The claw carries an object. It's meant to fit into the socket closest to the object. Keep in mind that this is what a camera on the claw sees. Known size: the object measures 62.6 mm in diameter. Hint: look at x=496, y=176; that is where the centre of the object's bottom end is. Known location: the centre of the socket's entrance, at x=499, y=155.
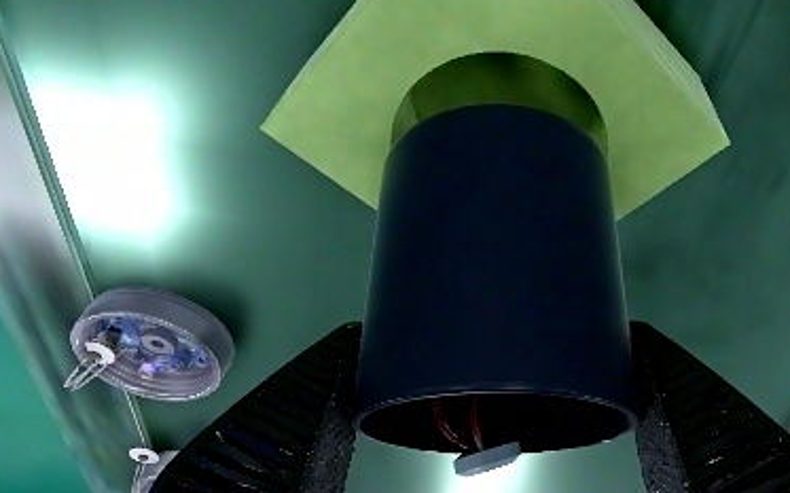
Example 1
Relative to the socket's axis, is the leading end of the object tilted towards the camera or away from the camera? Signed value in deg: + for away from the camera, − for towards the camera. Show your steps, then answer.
If it were straight, the object would be seen about 35° from end-on
It's seen about 54° from end-on
Its tail end leans 54 - 35 = 19° away from the camera, so its leading end points towards the camera
So: -19

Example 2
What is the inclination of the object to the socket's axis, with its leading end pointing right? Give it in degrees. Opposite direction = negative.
-4

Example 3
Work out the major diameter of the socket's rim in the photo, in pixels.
219 px

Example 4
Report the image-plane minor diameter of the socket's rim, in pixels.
184 px

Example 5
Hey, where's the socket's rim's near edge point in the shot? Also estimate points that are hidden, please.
x=509, y=52

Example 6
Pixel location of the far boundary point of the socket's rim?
x=491, y=236

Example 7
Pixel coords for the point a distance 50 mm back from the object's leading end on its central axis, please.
x=496, y=347

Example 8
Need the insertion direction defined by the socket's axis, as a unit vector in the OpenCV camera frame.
[0.03, -0.64, 0.77]

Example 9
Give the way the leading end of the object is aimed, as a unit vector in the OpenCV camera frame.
[-0.02, -0.86, 0.52]

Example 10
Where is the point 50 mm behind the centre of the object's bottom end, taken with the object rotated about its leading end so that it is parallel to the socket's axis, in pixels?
x=484, y=309

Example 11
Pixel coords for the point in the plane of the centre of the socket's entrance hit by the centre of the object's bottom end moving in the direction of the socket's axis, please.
x=498, y=157
